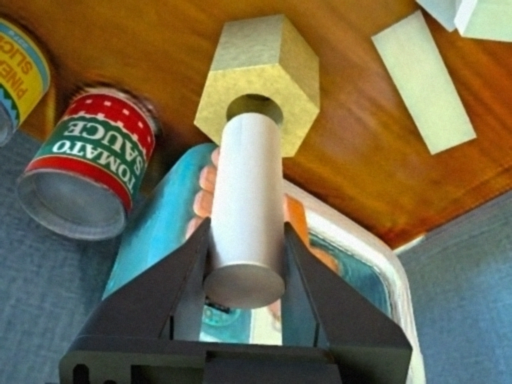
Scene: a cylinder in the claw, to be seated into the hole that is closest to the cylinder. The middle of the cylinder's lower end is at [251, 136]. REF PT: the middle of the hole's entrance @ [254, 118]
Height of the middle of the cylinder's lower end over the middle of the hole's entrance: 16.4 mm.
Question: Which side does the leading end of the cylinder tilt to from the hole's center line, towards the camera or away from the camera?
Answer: away
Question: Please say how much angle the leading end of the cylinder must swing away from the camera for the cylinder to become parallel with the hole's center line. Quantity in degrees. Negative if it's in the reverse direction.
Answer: -4
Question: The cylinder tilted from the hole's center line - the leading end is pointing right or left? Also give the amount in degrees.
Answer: left, 5 degrees
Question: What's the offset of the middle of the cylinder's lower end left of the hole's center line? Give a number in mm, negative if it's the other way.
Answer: 0
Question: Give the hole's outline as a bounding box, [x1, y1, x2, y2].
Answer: [226, 93, 283, 140]
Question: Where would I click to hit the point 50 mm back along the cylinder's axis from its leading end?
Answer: [250, 206]
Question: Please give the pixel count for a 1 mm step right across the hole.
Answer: 1.8
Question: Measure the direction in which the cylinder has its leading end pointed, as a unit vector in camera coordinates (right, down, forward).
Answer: [0.01, -0.69, 0.72]
